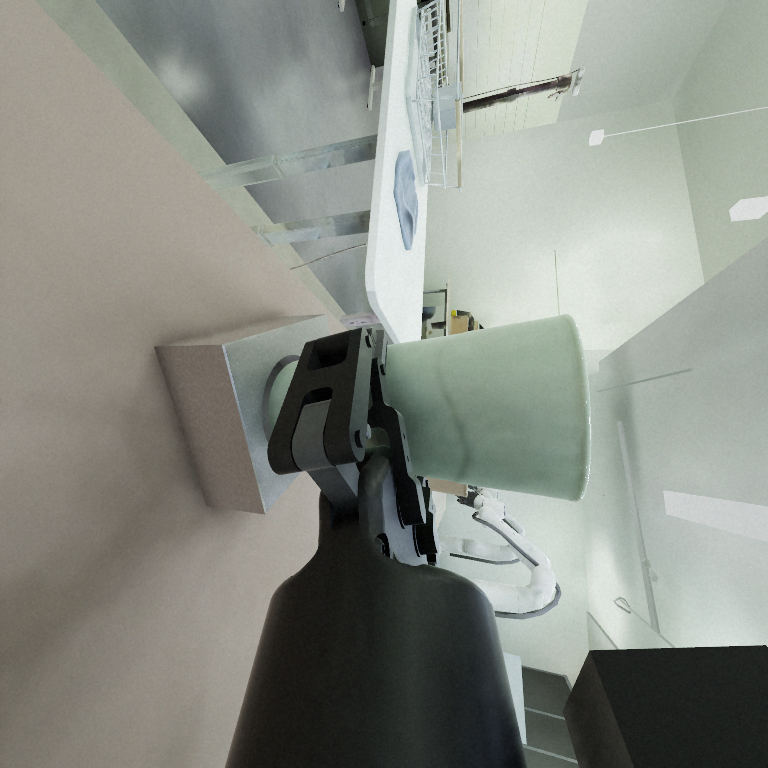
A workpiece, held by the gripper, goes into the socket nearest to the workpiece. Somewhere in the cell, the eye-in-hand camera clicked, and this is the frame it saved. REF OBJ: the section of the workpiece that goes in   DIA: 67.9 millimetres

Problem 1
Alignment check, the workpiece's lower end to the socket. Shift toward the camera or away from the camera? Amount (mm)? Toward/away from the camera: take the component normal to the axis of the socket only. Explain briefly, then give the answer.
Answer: Leading end at (301, 407), socket at (295, 406)
Gap along the axis ≈ 5.1 mm
Pushed straight in, it lands at (295, 407)
Its miss has a component of 0.1 px away from the camera
Scale that way ≈ 0.78 px/mm
Offset = 0.1 / 0.78 = 0.1 mm
Answer: 0.1 mm toward
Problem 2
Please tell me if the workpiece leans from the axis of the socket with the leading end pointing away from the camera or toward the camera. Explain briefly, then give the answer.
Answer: If it were straight, the workpiece would be seen about 60° from end-on
It's seen about 52° from end-on
Its tail end leans 60 - 52 = 8° toward the camera, so its leading end points away from the camera
Answer: Away
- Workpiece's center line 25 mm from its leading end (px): (332, 407)
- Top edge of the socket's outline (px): (298, 355)
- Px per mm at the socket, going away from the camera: 0.8
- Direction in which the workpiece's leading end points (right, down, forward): [-0.92, 0.04, 0.39]
